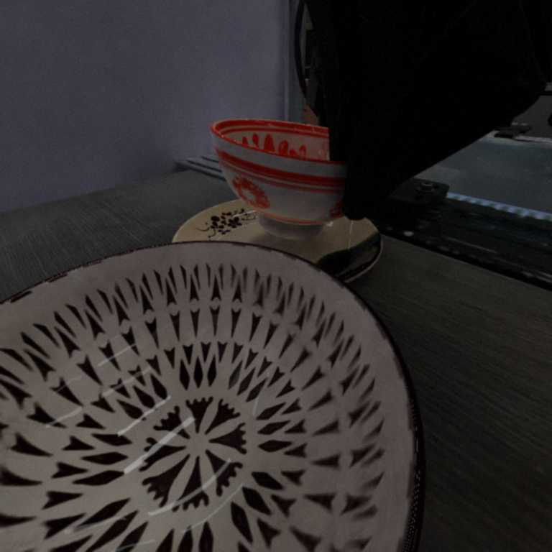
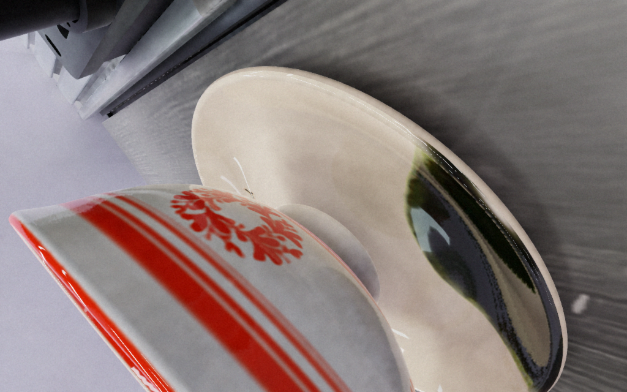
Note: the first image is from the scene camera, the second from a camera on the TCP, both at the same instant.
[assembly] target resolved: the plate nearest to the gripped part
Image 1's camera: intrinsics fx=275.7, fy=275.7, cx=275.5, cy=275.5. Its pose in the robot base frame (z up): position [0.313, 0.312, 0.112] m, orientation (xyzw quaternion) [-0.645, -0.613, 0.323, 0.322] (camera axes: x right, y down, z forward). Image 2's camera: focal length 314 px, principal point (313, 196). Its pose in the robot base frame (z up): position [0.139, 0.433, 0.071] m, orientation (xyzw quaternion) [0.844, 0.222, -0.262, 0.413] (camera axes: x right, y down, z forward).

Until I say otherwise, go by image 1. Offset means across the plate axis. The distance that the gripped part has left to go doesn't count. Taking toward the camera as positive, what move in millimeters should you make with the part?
1.1 mm
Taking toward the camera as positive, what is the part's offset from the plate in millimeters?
-1.1 mm
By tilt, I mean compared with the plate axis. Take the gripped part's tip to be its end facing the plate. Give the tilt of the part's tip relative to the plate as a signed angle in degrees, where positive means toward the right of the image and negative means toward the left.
-8°
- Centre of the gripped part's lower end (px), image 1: (290, 224)
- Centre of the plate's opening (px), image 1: (275, 230)
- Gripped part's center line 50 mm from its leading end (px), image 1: (302, 153)
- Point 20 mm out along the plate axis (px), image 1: (275, 205)
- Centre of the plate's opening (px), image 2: (322, 263)
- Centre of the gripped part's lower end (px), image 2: (320, 259)
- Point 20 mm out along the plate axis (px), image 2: (289, 302)
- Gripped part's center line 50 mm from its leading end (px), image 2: (209, 382)
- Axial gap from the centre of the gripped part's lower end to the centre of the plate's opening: 4.3 mm
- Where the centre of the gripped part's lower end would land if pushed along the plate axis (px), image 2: (327, 251)
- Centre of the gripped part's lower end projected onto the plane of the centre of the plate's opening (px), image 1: (290, 229)
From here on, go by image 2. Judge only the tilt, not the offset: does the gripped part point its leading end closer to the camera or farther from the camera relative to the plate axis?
Farther
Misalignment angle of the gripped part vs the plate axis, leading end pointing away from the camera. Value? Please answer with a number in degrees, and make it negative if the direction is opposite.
8
